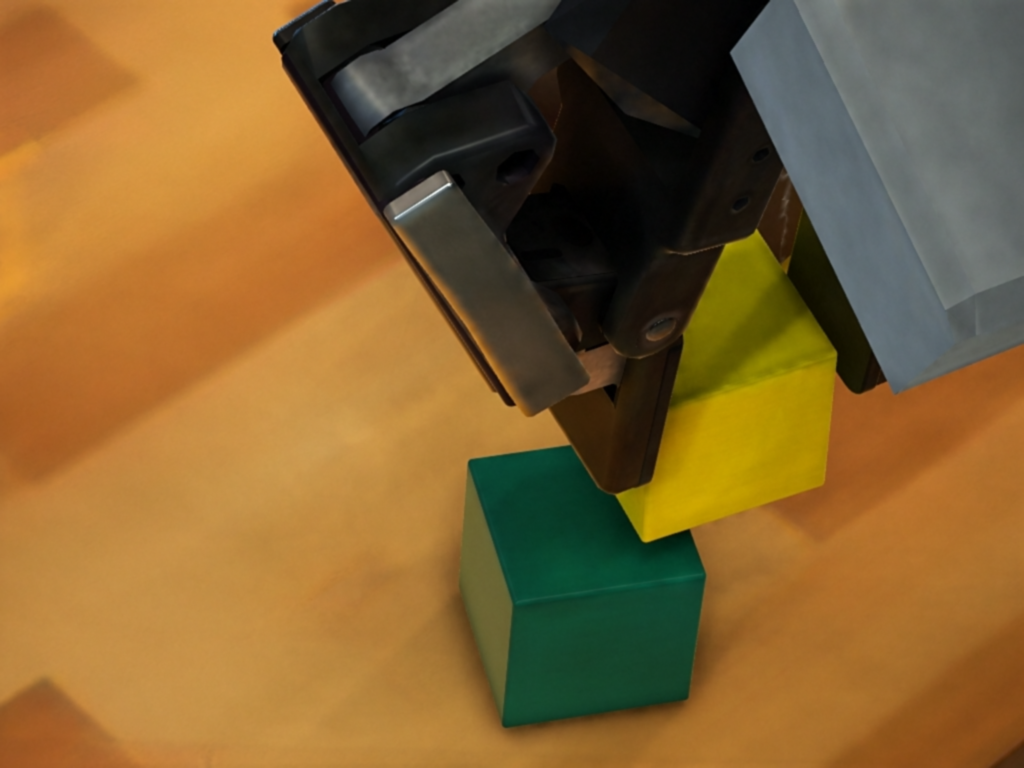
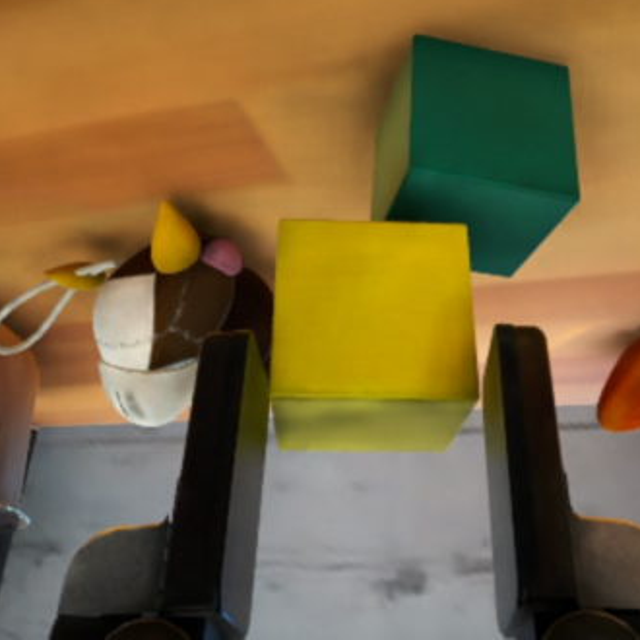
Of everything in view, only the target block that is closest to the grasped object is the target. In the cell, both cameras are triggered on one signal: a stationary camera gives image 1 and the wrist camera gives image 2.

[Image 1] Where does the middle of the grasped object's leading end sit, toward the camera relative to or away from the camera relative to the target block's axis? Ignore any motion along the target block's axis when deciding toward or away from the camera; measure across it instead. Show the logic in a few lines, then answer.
Image 1: leading end at (693, 446), target block at (585, 515)
Image 2: leading end at (367, 264), target block at (466, 230)
Let g be the gap along the axis, d the offset away from image 1's camera, and s the offset to the right in image 1
s ≈ 14.4 mm
In image 1 it looks 11.8 mm out along the axis: 0.67 g + 0.74 d - 0.01 s = 11.8
In image 2 it looks -16.9 mm across the axis (right is positive): -0.65 d - 0.76 s = -16.9
Solving: g = 7.7 mm, d = 9.2 mm
So: away
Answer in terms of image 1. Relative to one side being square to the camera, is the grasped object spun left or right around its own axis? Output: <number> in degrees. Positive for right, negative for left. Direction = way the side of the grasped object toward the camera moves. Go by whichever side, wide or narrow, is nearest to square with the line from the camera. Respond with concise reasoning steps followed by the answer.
Across its leading end, its midline runs from (602, 475) to (782, 418)
Square to the camera, that would run from (593, 440) to (792, 453)
So it's rolled about 27° right
So: +27
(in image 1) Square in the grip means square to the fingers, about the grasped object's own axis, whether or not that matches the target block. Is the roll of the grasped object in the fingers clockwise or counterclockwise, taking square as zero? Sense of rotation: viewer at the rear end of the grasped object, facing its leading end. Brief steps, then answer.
Across its leading end, its midline runs from (602, 475) to (782, 418)
Square in the fingers, that would run from (606, 482) to (777, 411)
So it's rolled about 6° clockwise
So: clockwise
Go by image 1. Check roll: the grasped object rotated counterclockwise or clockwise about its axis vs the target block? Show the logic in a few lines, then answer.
Across its leading end, its midline runs from (602, 475) to (782, 418)
Matched to the target block, that would run from (597, 464) to (788, 429)
So it's rolled about 9° counterclockwise
So: counterclockwise
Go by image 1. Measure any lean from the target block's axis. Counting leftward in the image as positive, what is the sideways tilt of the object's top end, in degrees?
3°
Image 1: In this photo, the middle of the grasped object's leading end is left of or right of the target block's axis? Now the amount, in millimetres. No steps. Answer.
14.4 mm right
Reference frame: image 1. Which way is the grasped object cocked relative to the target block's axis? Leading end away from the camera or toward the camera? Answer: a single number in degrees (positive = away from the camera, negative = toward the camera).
+2
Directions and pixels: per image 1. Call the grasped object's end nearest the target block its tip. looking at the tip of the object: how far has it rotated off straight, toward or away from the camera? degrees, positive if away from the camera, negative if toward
+2°
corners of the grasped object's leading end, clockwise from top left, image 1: (562, 407), (740, 351), (825, 486), (643, 545)
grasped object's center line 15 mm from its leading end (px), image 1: (697, 378)
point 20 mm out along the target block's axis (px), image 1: (596, 422)
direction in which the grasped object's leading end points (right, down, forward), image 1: [-0.01, 0.67, 0.74]
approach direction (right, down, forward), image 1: [-0.06, 0.69, 0.72]
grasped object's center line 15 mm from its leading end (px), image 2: (368, 345)
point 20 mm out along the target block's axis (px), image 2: (467, 335)
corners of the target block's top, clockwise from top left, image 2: (408, 168), (583, 200), (511, 279), (366, 256)
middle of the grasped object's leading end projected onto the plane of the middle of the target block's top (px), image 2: (369, 225)
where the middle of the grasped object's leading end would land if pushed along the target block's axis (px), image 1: (688, 482)
